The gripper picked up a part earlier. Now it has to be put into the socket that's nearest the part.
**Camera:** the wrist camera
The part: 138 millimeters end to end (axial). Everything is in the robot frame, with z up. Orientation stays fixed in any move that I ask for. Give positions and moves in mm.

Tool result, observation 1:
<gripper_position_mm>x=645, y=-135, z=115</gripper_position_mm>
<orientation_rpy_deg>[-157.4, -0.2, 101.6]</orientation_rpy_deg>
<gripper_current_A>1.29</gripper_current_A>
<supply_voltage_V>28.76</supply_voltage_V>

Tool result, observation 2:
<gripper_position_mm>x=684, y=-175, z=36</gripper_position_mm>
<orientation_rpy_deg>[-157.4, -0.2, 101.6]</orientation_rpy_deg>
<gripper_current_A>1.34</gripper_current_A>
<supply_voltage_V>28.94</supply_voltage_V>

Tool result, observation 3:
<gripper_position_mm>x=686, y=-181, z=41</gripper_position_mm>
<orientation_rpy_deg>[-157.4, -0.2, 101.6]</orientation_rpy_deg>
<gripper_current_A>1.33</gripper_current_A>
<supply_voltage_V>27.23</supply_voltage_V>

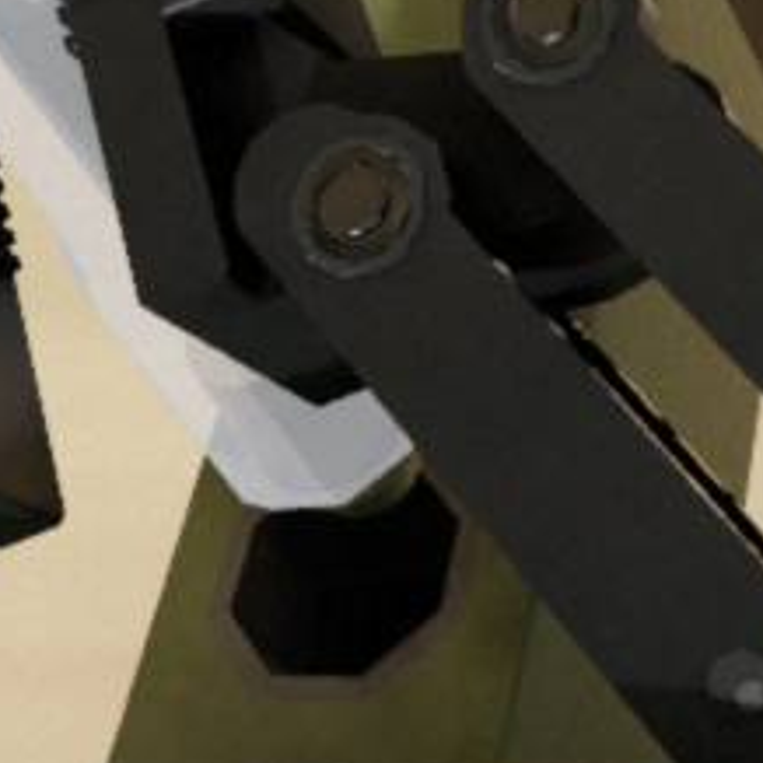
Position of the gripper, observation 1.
x=645, y=-135, z=115
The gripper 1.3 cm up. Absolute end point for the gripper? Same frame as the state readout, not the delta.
x=686, y=-181, z=54
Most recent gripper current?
1.33 A
